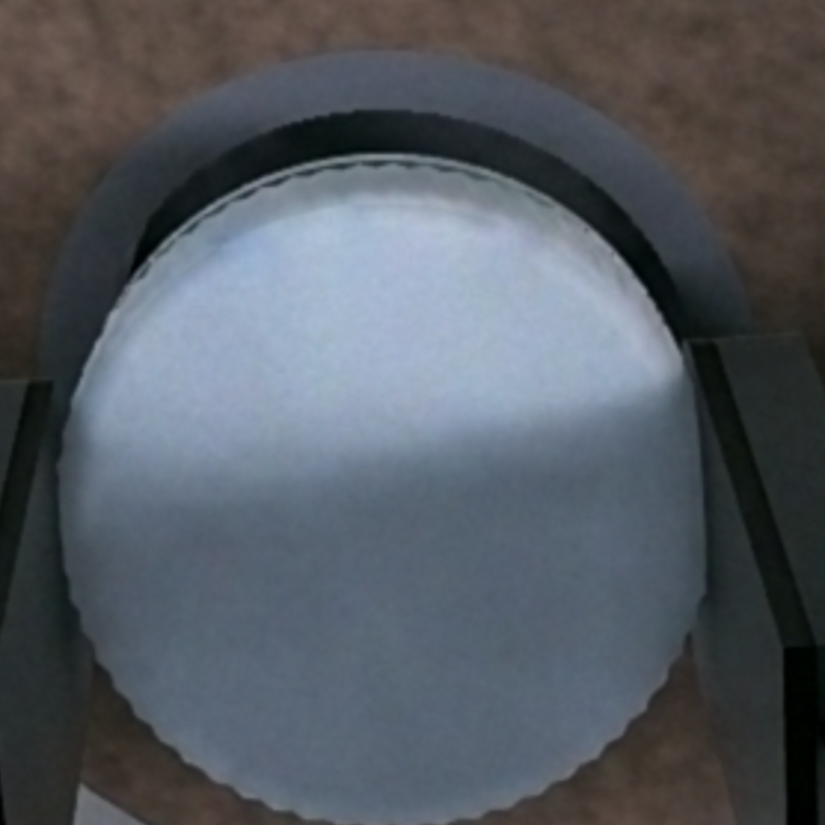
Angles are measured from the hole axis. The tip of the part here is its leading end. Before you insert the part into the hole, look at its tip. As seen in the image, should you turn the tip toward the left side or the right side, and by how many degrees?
The right side, 5 degrees

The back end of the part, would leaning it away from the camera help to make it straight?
Yes

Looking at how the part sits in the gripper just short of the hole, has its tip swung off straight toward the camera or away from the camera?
Its tip has swung 11° away from the camera.
